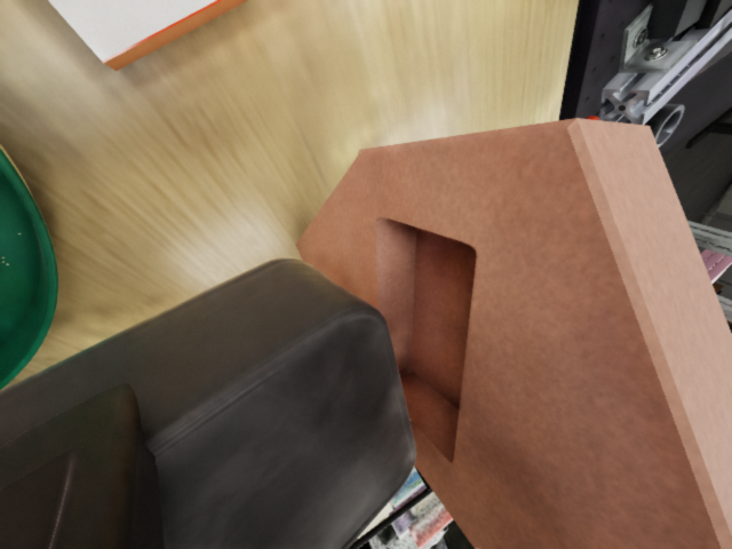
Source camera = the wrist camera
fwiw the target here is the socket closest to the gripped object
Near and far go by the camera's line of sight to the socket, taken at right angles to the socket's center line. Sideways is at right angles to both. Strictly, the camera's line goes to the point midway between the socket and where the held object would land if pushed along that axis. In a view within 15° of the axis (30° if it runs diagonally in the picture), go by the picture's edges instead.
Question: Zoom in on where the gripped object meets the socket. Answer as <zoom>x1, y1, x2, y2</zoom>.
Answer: <zoom>120, 99, 570, 549</zoom>
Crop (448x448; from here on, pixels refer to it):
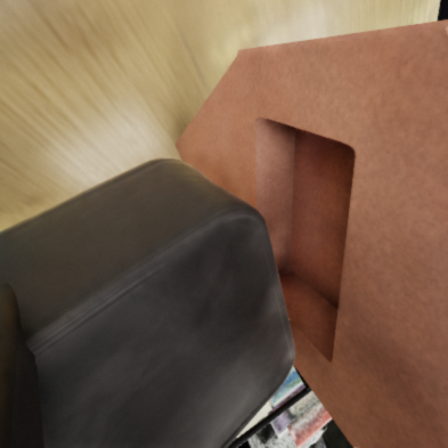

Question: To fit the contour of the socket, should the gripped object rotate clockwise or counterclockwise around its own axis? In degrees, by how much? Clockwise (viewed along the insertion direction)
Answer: counterclockwise, 1°

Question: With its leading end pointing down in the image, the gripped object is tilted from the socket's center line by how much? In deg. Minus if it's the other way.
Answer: -14

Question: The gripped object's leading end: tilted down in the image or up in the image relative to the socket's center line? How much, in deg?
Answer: up, 14°

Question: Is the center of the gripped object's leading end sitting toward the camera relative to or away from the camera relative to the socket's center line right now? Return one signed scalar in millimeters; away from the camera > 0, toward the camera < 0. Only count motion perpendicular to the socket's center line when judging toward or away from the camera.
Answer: -0.2

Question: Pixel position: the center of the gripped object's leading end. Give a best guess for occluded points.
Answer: [245, 257]

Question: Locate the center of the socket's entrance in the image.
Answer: [291, 237]

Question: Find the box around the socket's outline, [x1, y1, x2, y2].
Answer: [255, 115, 362, 370]

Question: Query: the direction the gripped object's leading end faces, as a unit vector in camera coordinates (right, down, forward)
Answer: [0.77, -0.44, 0.46]

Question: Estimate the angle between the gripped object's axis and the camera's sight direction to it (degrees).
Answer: 72°

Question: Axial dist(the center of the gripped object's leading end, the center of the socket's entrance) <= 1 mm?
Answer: no

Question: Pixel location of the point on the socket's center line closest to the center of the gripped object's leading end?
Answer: [244, 256]

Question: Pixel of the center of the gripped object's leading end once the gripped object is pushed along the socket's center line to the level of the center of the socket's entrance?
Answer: [292, 239]

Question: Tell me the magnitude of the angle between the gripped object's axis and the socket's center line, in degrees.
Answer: 15°

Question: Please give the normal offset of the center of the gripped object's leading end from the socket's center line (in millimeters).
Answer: 0.5 mm
